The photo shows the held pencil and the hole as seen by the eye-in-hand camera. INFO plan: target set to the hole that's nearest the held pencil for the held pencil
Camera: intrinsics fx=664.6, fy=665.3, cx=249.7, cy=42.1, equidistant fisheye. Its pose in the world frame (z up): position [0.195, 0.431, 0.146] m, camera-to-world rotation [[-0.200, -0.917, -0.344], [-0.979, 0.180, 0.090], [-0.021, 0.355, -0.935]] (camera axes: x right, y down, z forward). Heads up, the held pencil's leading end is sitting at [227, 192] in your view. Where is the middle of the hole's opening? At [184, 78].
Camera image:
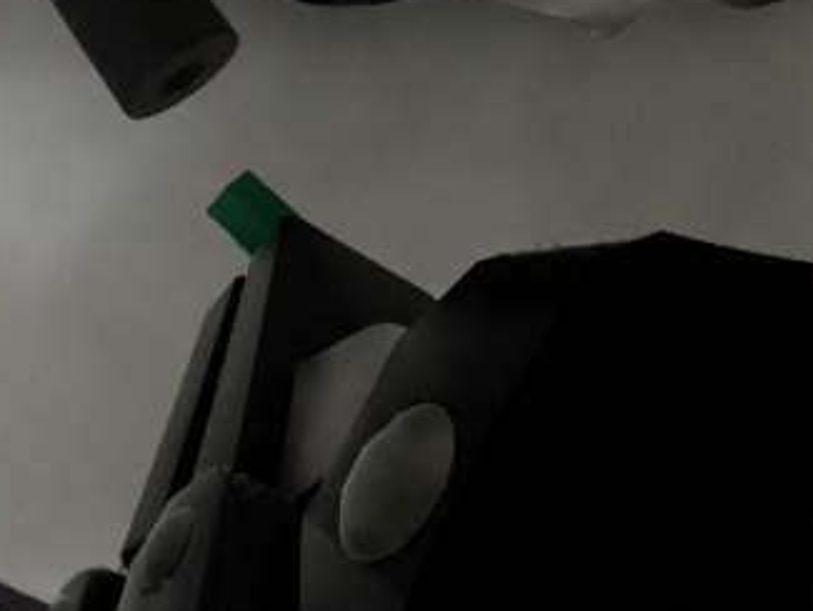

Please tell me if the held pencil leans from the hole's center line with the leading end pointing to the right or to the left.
Left
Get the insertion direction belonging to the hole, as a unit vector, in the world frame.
[0.72, 0.46, -0.52]
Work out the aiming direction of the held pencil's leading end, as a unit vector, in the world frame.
[0.62, 0.62, -0.48]
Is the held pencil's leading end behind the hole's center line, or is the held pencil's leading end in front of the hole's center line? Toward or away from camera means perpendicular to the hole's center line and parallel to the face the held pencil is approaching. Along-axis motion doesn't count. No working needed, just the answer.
In front
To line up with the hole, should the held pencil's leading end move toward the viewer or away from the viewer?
Away
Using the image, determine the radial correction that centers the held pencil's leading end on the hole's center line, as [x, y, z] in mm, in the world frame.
[-4.6, -3.0, -9.1]
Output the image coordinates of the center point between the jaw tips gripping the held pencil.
[324, 304]
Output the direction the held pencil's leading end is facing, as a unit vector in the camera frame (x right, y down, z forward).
[-0.73, -0.63, 0.29]
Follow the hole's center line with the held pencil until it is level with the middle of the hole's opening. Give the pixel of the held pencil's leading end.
[145, 78]
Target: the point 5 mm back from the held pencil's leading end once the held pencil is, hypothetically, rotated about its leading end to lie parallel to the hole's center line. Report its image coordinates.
[251, 225]
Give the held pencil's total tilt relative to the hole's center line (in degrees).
11 degrees
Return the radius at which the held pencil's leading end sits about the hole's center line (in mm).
10.6 mm
